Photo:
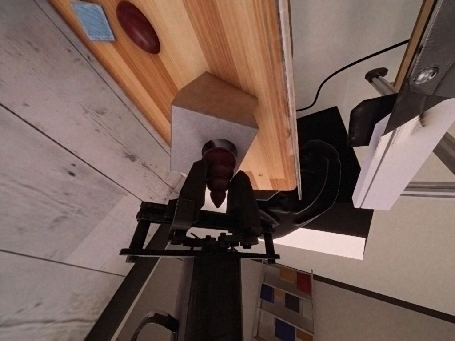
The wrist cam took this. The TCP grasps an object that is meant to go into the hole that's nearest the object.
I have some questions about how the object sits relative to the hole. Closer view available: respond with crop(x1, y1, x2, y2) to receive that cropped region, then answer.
crop(160, 110, 270, 220)
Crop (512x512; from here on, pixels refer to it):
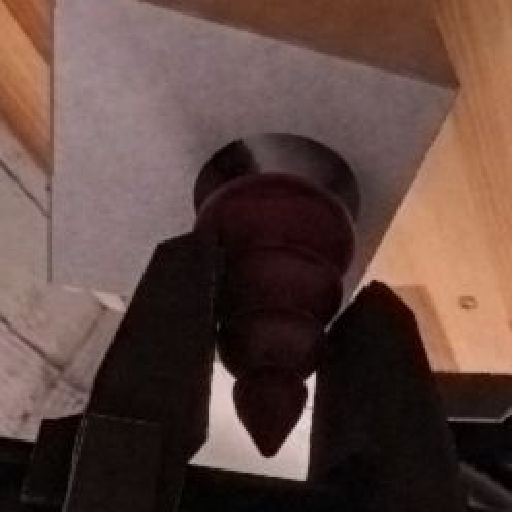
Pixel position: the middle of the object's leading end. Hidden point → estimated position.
[275, 217]
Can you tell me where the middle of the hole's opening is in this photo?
[277, 204]
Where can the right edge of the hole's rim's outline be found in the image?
[360, 206]
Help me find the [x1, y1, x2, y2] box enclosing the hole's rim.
[193, 132, 360, 264]
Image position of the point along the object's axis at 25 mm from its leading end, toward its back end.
[272, 316]
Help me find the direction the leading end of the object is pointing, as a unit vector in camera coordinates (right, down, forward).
[-0.01, -0.82, 0.57]
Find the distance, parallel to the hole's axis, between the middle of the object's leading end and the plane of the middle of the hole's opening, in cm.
0.46 cm
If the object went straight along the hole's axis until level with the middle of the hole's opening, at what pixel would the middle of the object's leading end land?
[275, 204]
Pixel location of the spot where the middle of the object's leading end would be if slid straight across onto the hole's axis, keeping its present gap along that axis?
[277, 218]
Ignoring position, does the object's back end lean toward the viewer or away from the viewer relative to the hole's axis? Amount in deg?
9° away
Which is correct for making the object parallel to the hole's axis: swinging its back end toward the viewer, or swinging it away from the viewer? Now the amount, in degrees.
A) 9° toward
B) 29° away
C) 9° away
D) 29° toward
A
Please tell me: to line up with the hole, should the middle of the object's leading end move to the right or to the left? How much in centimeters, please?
0.04 cm right
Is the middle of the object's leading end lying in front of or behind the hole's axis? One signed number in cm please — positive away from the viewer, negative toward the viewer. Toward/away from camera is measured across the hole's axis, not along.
-0.02
